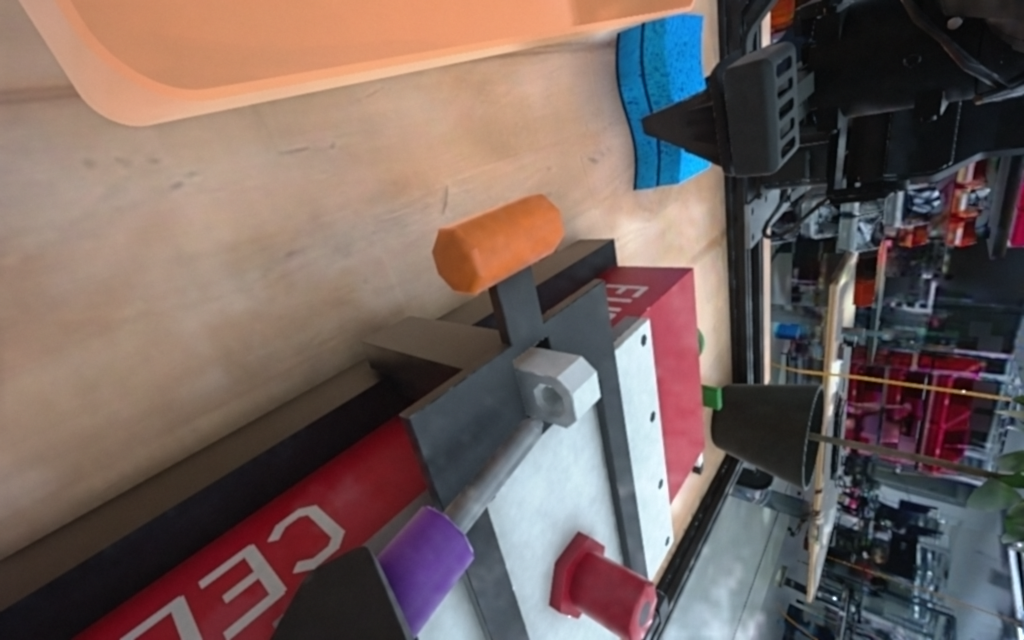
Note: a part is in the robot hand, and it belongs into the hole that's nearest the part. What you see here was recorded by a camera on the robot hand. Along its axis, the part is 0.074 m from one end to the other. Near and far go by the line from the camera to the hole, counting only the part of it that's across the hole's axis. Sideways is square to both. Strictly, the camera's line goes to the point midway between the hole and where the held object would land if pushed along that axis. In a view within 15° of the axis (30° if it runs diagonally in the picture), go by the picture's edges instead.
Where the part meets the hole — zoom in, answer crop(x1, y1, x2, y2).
crop(410, 370, 590, 550)
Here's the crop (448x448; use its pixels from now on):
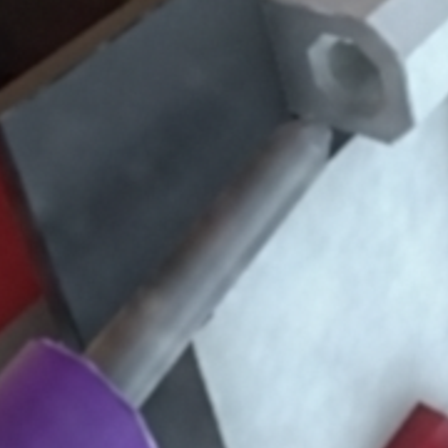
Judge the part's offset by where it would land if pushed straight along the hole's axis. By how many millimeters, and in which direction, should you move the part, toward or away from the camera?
1 mm away from the camera
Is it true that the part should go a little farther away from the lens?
Yes
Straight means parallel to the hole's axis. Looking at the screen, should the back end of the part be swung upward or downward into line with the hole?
upward
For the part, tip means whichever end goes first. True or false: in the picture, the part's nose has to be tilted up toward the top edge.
False
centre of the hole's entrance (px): (348, 77)
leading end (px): (320, 124)
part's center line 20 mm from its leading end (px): (200, 270)
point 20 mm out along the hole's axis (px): (222, 190)
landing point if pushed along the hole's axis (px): (361, 86)
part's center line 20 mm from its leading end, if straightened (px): (184, 250)
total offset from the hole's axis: 2 mm
